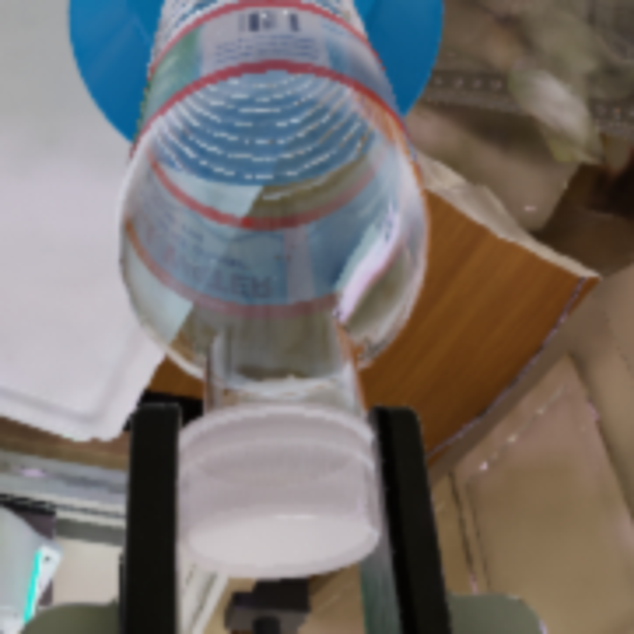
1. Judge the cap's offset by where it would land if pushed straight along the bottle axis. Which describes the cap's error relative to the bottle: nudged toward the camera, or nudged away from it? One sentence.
It's nudged toward the camera.

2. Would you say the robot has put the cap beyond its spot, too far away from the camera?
No

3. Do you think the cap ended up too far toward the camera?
Yes

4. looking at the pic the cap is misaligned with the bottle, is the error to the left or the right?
to the left

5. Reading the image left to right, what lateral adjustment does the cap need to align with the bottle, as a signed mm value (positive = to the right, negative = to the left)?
+1.9 mm

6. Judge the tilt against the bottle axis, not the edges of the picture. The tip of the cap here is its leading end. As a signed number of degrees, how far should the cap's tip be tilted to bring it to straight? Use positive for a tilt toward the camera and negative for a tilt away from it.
-9°
